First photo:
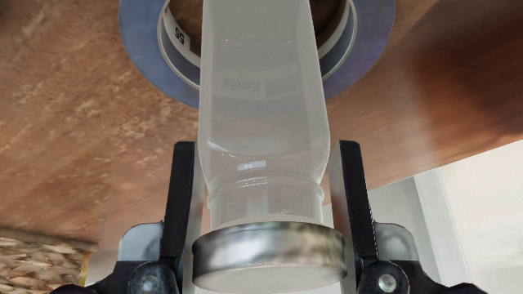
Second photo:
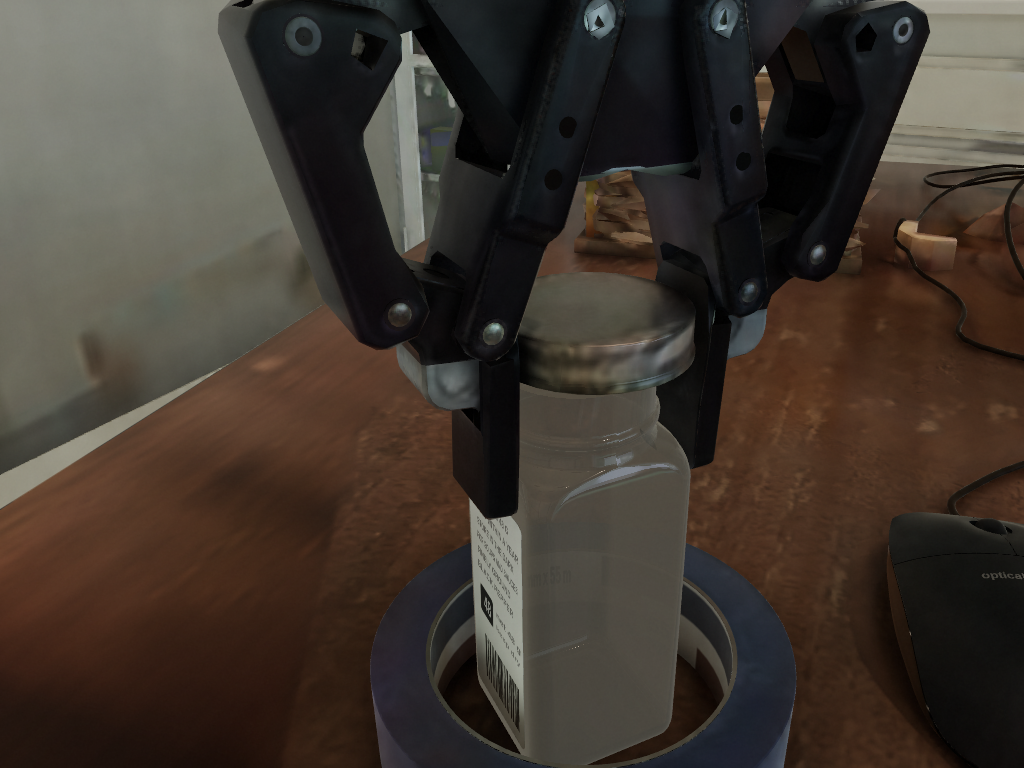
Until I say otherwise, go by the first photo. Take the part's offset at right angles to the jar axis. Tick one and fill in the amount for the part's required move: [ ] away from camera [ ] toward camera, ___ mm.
Away from camera, 6.1 mm

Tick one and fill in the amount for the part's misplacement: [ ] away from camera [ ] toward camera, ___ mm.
Toward camera, 6.1 mm
